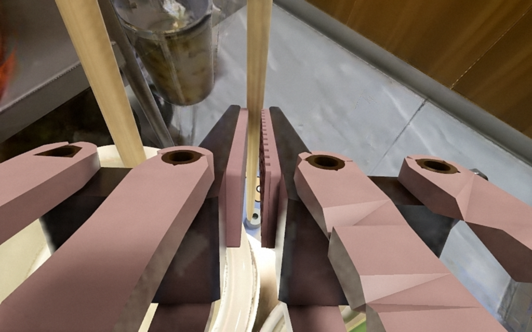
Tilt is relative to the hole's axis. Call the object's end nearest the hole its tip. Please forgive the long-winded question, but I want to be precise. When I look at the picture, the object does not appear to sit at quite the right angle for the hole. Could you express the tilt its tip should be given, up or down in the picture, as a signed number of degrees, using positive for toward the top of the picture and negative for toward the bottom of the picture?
+2°
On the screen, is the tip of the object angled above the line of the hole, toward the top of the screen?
No
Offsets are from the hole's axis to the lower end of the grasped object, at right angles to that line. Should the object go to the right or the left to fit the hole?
It should go to the right.
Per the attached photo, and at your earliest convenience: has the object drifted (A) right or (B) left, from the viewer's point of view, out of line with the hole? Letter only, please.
B
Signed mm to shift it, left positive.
-5 mm
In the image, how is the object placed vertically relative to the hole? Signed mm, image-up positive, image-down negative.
-4 mm
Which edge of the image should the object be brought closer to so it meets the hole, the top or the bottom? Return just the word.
top
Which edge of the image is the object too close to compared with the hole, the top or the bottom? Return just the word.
bottom
